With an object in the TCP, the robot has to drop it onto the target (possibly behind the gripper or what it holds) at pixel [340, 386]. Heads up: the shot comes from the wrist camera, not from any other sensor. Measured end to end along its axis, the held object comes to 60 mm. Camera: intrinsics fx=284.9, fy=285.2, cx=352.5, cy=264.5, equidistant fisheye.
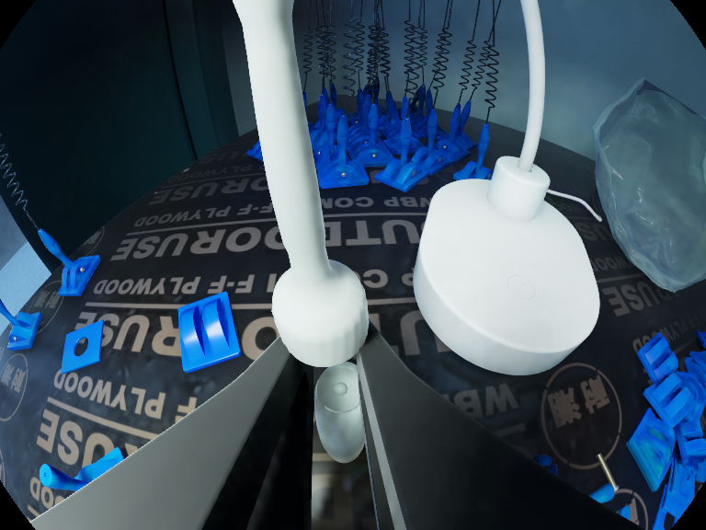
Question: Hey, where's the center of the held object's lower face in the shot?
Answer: (324, 326)
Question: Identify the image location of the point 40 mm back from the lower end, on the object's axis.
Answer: (285, 141)
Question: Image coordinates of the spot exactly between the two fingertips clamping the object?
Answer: (332, 332)
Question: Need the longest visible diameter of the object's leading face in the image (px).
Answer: 87 px
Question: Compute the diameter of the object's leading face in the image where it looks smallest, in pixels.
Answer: 77 px
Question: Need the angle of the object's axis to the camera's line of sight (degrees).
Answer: 27.5 deg
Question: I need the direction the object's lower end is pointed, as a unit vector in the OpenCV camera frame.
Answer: [0.02, 0.63, 0.78]
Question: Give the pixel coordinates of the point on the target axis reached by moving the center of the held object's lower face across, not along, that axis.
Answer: (334, 343)
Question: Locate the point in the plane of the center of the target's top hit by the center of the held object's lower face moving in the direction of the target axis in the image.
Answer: (332, 374)
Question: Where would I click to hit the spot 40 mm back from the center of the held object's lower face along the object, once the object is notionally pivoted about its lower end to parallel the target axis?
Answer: (298, 128)
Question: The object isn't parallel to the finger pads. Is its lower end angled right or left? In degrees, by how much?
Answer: 0.0 deg
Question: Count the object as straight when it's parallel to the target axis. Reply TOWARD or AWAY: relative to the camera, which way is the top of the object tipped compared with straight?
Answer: TOWARD
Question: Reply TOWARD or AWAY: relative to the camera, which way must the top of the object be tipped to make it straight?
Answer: AWAY
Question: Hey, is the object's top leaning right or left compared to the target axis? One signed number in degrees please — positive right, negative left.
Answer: -2.0
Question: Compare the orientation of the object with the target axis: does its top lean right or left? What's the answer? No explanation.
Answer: left
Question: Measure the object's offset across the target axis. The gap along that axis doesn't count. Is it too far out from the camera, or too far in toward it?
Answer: Too far out from the camera, 4.2 mm.
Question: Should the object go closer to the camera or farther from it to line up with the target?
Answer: Closer
